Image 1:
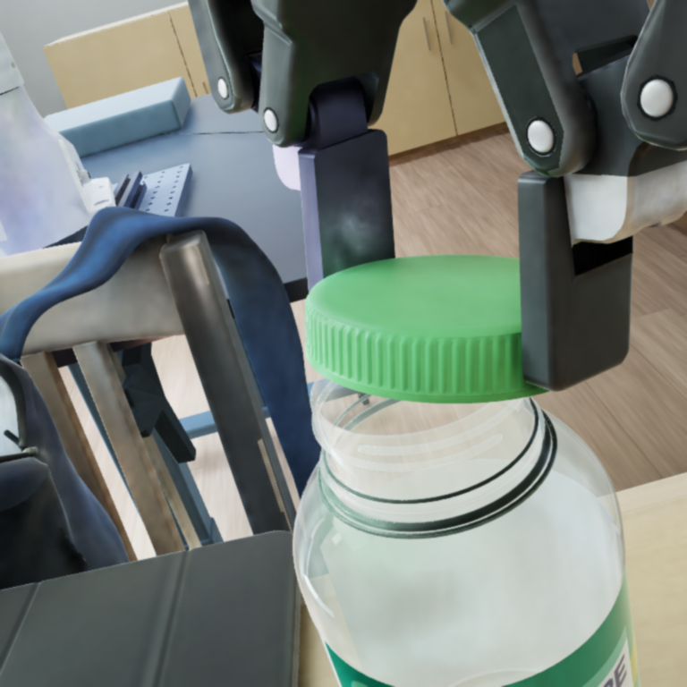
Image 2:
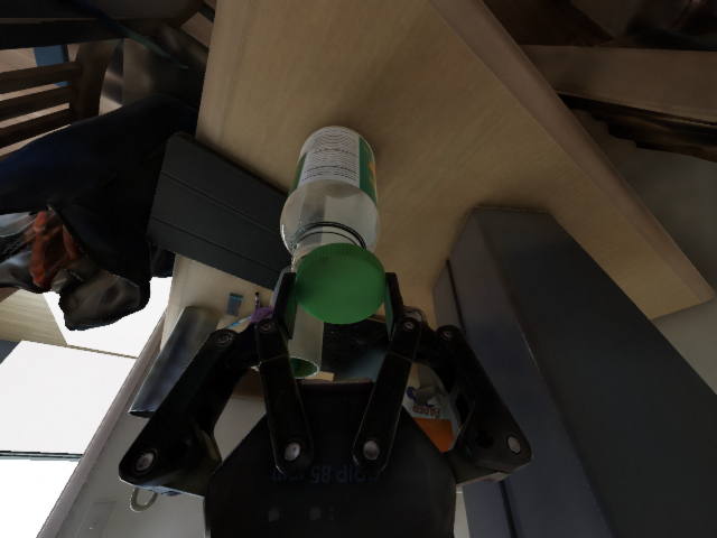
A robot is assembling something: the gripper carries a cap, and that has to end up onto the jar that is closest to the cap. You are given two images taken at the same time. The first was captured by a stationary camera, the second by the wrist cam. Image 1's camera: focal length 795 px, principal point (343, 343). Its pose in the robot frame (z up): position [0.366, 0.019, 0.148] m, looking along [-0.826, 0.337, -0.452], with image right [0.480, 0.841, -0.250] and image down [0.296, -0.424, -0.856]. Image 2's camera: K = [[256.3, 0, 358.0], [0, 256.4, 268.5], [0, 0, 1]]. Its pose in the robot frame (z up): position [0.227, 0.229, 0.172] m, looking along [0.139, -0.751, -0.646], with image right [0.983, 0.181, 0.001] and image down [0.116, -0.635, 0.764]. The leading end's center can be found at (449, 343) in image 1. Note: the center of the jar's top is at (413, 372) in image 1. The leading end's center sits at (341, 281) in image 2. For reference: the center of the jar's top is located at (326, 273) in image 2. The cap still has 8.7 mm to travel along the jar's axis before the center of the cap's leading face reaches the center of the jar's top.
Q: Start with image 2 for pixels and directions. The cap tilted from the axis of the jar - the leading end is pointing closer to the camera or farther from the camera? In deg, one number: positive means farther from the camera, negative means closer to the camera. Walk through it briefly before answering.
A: If it were straight, the cap would be seen about 53° from end-on
It's seen about 39° from end-on
Its tail end leans 53 - 39 = 14° closer to the camera, so its leading end points farther from the camera
Answer: +14
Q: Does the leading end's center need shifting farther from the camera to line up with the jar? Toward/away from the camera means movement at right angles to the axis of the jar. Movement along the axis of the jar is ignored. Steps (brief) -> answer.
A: Image 2: leading end at (341, 281), jar at (326, 273)
Image 1: leading end at (449, 343), jar at (413, 372)
Let g be the gap along the axis, d the offset away from image 2's camera, and s the offset to the right in image 2
s ≈ 10.5 mm
In image 2 it looks 4.1 mm out along the axis: 0.78 g + 0.63 d - 0.02 s = 4.1
In image 1 it looks 4.0 mm out along the axis: 0.86 g - 0.26 d - 0.43 s = 4.0
Solving: g = 8.7 mm, d = -3.9 mm
Answer: yes
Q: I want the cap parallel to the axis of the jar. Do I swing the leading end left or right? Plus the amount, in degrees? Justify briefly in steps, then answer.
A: Leading end at (341, 281)
10 mm back along its center line: (340, 291)
If it were straight, that would be at (340, 293)
The difference has a component of 0.0 px right
At about 1.57 px/mm, that's 0.0 / 1.57 = 0.0 mm
Its tail end leans asin(0.0 / 10) = 0° that way
Answer: 0°
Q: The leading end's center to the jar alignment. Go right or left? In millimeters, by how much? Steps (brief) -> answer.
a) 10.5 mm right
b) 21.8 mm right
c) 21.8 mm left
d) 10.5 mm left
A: Leading end at (341, 281), jar at (326, 273)
Gap along the axis ≈ 8.7 mm
Pushed straight on, it lands at (341, 271)
Its miss has a component of 15.2 px right
Scale that way ≈ 1.45 px/mm
Offset = 15.2 / 1.45 = 10.5 mm
Answer: d
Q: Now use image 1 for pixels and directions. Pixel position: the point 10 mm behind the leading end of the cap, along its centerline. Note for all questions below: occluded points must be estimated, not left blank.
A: (449, 297)
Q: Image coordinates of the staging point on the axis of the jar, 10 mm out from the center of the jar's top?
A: (403, 333)
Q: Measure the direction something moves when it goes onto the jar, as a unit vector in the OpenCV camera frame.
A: [0.25, 0.86, 0.45]
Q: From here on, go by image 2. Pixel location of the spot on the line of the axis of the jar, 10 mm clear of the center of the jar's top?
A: (325, 285)
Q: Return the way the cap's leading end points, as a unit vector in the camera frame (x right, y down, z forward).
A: [-0.03, -0.58, 0.81]
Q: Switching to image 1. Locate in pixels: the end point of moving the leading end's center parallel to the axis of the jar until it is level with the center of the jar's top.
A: (457, 378)
